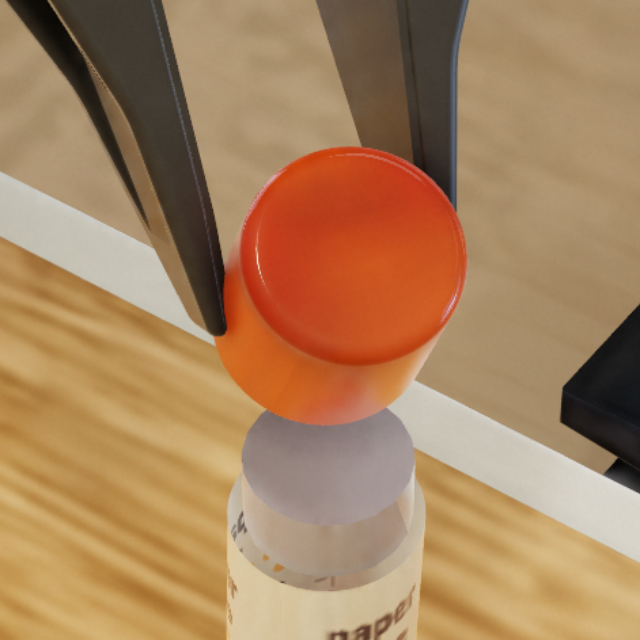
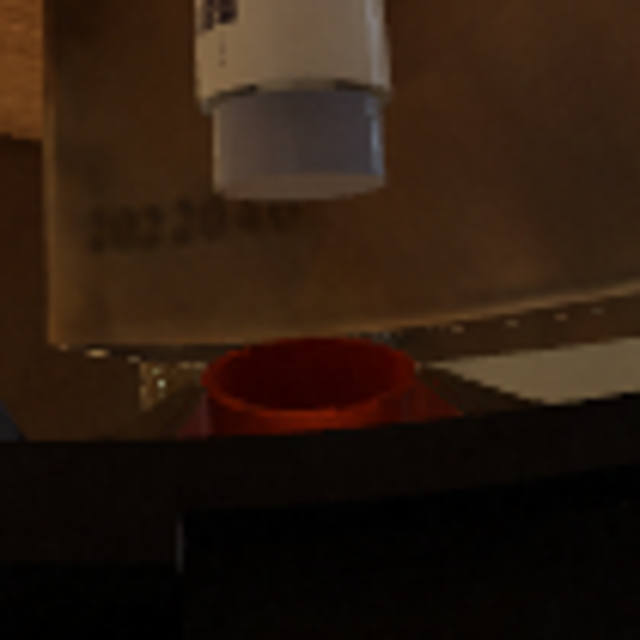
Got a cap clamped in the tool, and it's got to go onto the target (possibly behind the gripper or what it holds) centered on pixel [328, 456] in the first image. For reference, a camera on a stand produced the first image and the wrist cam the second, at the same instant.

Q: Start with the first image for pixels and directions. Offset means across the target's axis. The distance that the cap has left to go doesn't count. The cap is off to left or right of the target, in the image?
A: Left

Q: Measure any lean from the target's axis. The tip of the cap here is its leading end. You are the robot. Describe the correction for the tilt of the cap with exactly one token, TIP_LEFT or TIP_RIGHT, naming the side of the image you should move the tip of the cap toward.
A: TIP_RIGHT

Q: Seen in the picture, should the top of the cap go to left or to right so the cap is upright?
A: left

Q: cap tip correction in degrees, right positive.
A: 7.1

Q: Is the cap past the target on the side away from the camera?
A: Yes

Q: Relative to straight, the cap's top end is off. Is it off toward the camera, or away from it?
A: toward

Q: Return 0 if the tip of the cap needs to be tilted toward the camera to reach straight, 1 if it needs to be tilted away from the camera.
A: 0

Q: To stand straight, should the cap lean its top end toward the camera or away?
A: away
